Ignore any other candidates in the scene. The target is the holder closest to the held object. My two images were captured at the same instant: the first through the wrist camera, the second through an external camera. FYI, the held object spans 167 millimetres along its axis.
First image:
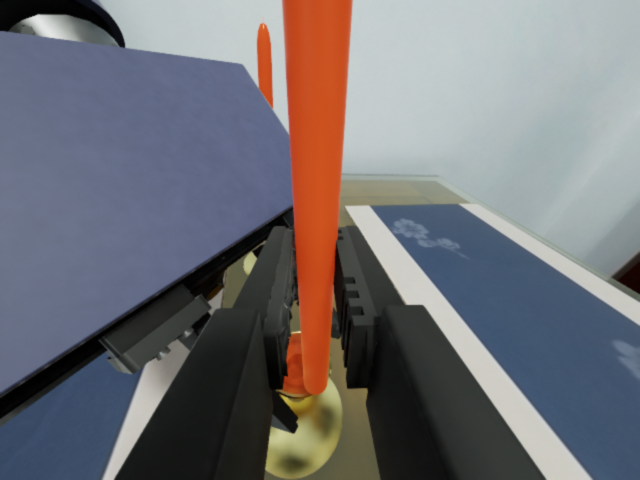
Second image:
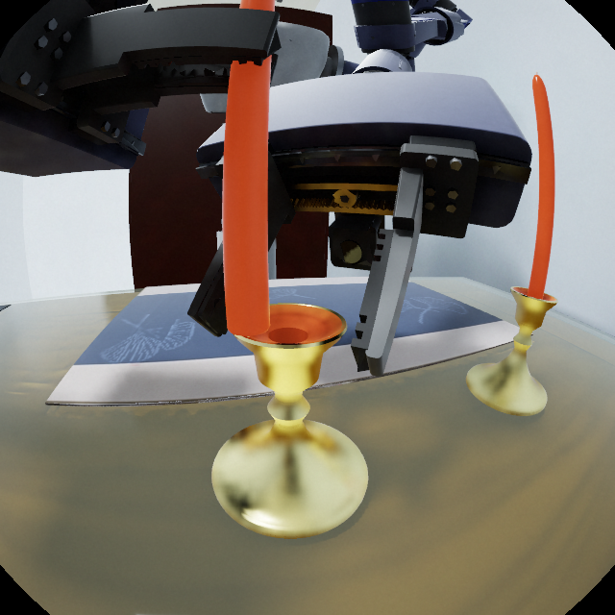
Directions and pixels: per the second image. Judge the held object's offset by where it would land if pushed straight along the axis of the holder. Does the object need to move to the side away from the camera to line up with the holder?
Yes
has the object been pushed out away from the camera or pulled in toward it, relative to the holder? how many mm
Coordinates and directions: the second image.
pulled in toward the camera, 8.3 mm
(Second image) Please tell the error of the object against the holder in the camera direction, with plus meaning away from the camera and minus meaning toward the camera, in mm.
-8.3 mm
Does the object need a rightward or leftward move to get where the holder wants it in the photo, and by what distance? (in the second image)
Rightward, 11.3 mm
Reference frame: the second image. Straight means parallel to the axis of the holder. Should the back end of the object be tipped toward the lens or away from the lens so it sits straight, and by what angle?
Toward the lens, 4°
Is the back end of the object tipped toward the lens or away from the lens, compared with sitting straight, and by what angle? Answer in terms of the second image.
Away from the lens, 4°
